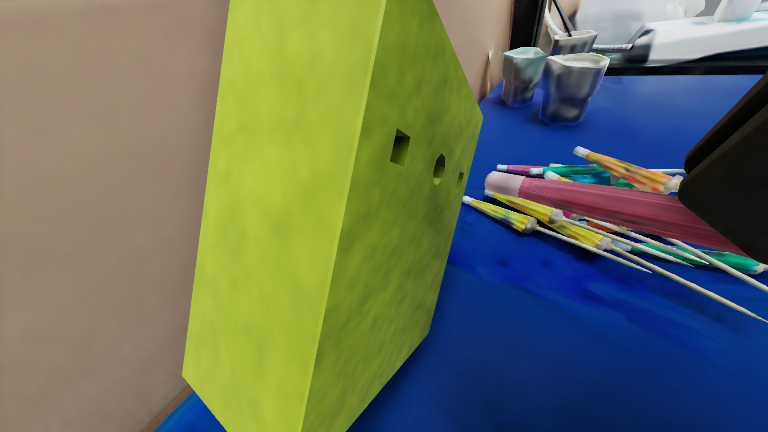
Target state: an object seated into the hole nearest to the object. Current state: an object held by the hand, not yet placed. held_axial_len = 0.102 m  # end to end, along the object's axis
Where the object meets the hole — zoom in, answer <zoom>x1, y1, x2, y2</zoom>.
<zoom>370, 40, 630, 300</zoom>
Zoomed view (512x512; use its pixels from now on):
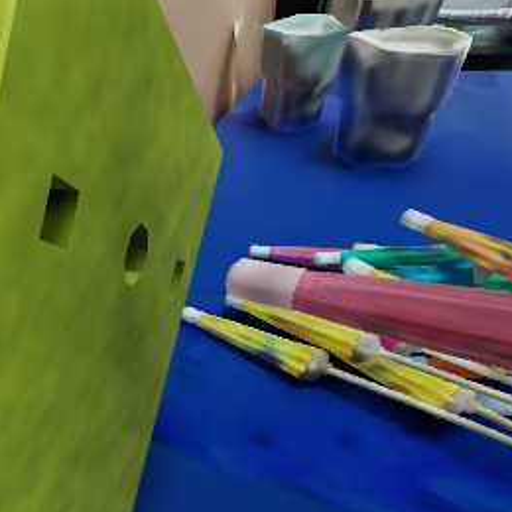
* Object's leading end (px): (230, 277)
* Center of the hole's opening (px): (136, 255)
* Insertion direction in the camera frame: [-0.84, -0.24, 0.48]
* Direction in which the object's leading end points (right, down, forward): [-0.71, -0.29, 0.65]
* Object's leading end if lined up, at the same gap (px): (241, 271)
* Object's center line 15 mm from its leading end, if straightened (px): (370, 300)
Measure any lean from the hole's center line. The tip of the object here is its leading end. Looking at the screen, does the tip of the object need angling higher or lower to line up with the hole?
Lower
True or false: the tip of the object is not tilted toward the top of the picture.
False
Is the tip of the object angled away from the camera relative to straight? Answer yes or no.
yes
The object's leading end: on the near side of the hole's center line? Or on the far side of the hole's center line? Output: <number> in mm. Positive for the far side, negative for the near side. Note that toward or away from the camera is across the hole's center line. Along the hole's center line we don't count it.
-8
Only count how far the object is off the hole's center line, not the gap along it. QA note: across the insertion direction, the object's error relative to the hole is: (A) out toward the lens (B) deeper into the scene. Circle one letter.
A
